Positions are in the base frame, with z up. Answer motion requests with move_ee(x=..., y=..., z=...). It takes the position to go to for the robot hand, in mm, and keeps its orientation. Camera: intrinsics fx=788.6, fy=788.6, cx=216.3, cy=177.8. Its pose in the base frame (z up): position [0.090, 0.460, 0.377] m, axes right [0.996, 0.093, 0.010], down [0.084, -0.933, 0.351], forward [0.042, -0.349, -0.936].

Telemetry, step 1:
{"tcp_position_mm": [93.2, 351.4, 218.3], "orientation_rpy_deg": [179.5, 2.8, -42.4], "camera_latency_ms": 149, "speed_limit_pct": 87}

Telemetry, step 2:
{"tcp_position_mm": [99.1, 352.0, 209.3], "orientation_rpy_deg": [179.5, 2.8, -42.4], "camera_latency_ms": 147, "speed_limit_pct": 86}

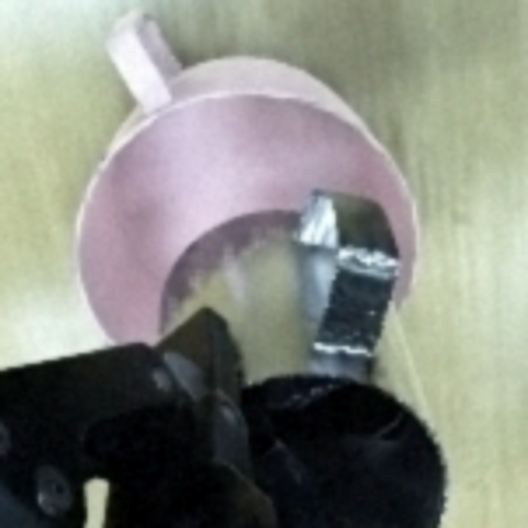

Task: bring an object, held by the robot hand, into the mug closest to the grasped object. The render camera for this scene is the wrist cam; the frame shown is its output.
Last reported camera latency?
147 ms
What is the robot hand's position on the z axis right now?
209.3 mm
